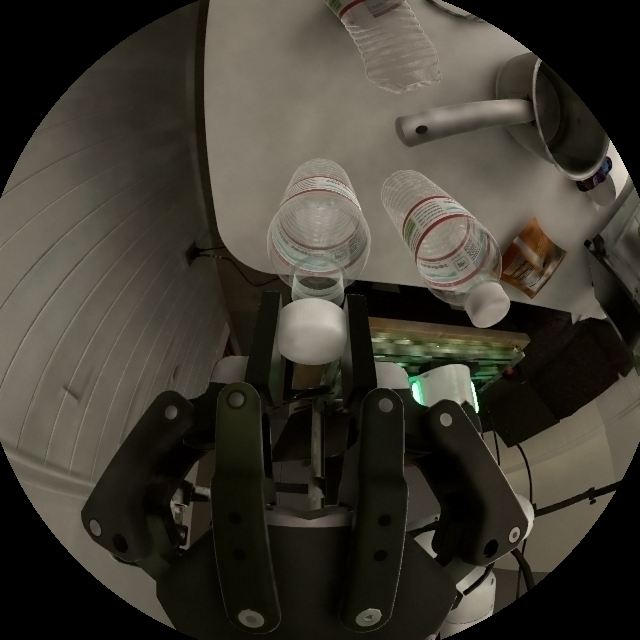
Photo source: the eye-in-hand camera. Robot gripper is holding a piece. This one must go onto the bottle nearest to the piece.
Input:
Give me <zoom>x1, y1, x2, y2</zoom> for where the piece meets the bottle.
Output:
<zoom>220, 230, 380, 390</zoom>
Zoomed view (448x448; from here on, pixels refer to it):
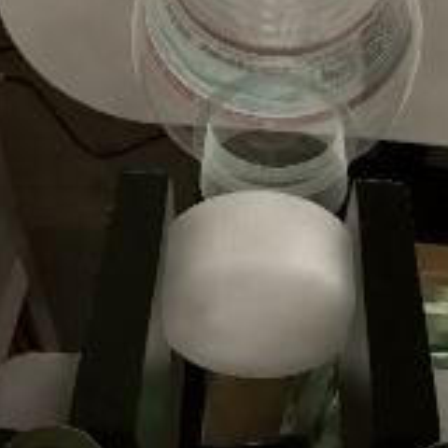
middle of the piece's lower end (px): [258, 263]
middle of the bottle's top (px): [274, 143]
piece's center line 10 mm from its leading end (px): [256, 320]
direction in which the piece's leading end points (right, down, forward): [0.00, -0.75, 0.67]
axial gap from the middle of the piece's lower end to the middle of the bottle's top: 29.0 mm
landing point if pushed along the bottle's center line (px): [264, 134]

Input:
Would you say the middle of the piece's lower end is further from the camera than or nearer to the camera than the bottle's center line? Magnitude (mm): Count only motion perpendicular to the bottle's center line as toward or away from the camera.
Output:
nearer, 1.9 mm

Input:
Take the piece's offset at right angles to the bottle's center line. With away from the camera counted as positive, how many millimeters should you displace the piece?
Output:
1.9 mm

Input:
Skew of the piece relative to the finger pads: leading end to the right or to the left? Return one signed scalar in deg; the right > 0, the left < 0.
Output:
0
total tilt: 1°
